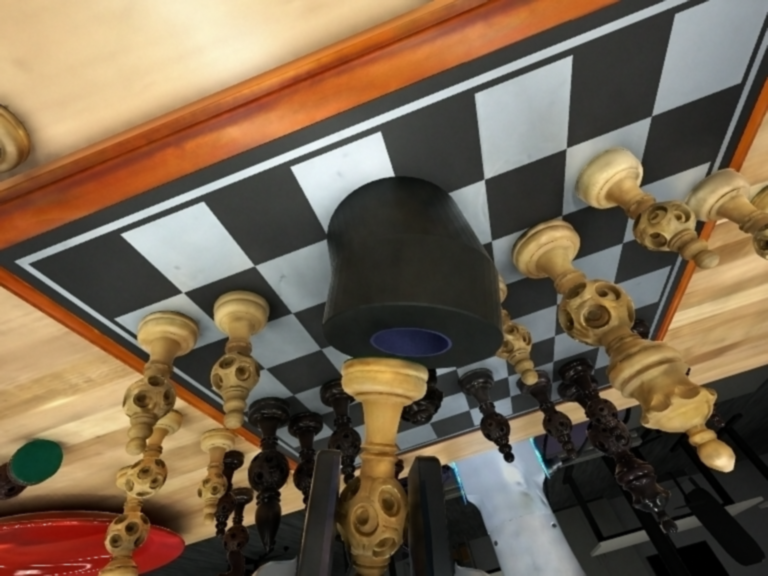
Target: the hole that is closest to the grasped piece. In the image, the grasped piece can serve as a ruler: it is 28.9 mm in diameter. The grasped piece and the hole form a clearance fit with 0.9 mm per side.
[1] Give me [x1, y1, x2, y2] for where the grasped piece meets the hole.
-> [170, 106, 640, 576]
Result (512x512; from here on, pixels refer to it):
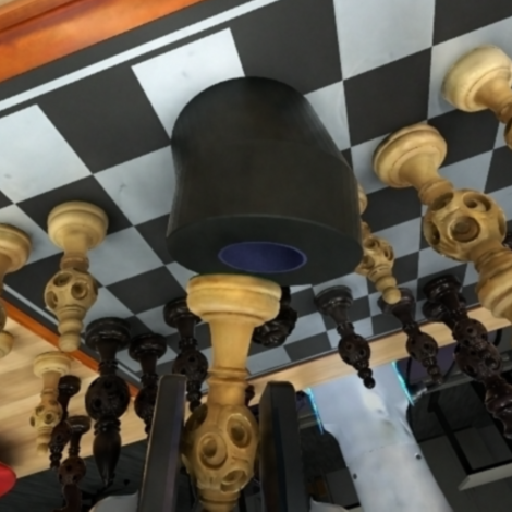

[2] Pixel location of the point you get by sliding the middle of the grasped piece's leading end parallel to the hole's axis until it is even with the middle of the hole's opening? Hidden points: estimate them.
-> (238, 233)

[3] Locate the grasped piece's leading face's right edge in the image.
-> (281, 286)

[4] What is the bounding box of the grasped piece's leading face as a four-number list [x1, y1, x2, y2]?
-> [188, 271, 281, 294]

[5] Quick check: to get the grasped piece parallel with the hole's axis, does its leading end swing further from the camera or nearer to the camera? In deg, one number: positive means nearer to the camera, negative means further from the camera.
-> -3.1

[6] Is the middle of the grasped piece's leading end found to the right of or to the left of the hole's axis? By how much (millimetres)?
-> left, 9 mm

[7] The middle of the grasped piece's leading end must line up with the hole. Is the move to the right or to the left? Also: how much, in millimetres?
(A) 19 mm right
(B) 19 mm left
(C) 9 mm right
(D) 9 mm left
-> C

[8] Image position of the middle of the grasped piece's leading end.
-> (234, 283)

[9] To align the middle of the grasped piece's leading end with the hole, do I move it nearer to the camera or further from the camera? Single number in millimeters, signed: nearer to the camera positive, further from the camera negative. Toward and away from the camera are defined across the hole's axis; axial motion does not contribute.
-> -22

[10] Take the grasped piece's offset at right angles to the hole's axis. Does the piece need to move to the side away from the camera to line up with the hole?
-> Yes

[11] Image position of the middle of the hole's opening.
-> (262, 258)

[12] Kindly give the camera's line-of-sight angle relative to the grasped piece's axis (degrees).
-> 76.6°

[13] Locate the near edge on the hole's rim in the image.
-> (264, 242)

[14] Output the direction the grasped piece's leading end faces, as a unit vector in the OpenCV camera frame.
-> [0.07, -0.90, 0.43]
